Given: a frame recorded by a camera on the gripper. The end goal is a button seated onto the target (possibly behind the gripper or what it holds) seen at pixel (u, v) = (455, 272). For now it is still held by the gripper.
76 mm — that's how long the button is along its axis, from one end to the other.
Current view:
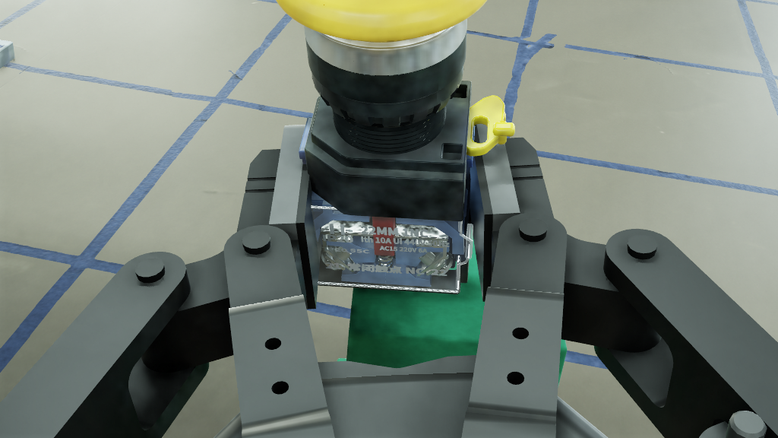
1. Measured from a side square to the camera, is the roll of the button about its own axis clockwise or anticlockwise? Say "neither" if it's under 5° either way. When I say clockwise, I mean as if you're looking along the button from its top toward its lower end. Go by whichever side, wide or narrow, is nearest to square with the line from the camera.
clockwise
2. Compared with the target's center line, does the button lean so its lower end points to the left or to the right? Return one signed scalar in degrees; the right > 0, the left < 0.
5
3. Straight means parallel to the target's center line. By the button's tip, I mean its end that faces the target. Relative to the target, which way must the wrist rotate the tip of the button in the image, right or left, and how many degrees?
Left, 5 degrees
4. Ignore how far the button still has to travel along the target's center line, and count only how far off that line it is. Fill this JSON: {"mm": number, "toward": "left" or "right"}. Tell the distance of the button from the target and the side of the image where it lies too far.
{"mm": 15.2, "toward": "left"}
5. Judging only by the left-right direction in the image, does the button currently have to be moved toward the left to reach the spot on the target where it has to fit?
No
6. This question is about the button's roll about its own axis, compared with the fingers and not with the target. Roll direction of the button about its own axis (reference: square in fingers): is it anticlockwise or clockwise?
clockwise
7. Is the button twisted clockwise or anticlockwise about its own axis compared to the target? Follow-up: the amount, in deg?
clockwise, 4°
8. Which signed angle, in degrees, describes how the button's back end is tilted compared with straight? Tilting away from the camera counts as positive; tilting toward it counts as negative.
-15°
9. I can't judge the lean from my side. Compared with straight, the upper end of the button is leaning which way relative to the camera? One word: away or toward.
toward
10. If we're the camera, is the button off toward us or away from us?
toward us
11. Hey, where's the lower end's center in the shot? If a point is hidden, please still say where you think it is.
(392, 245)
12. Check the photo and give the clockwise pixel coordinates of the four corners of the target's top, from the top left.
(360, 208), (544, 224), (569, 350), (347, 331)
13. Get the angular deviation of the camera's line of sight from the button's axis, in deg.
42°
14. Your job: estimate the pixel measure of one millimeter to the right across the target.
4.3
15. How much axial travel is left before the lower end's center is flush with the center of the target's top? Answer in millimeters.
9.2 mm
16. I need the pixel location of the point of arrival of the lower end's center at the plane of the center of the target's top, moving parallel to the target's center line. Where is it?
(388, 278)
